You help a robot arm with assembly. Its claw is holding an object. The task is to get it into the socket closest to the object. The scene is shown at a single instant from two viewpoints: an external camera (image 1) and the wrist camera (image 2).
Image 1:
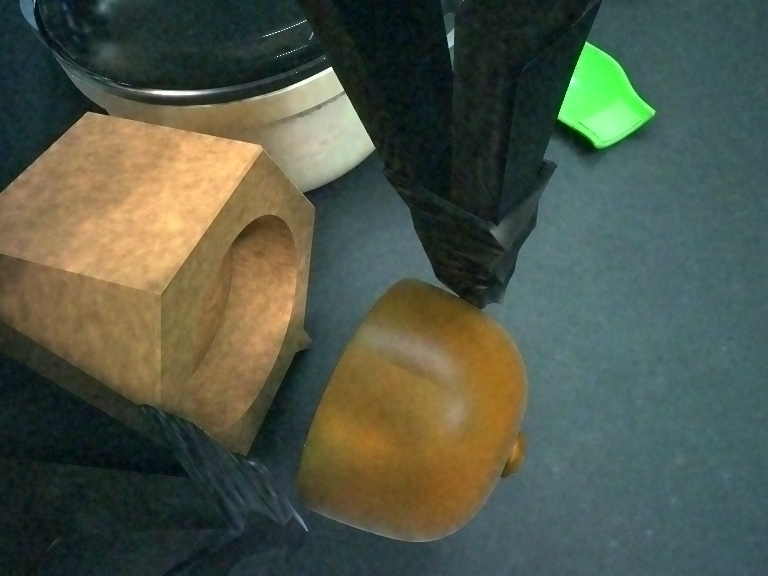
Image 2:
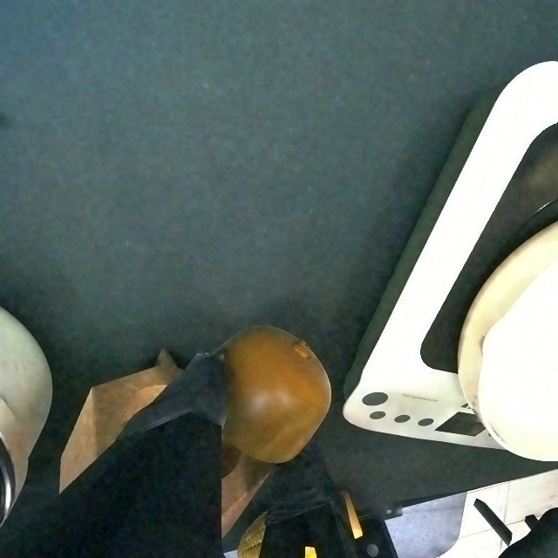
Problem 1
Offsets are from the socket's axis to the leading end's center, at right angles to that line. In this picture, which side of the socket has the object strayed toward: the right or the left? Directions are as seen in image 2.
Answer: It has strayed toward the right.
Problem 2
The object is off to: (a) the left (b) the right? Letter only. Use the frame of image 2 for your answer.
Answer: b
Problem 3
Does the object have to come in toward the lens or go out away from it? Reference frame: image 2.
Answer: out
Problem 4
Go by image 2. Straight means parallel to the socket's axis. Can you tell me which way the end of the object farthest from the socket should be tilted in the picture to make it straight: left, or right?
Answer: Left
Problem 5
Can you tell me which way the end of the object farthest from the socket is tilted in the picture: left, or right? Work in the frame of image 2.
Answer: Right
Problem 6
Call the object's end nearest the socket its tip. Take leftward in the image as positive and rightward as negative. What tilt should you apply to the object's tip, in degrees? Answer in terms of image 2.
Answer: -11°
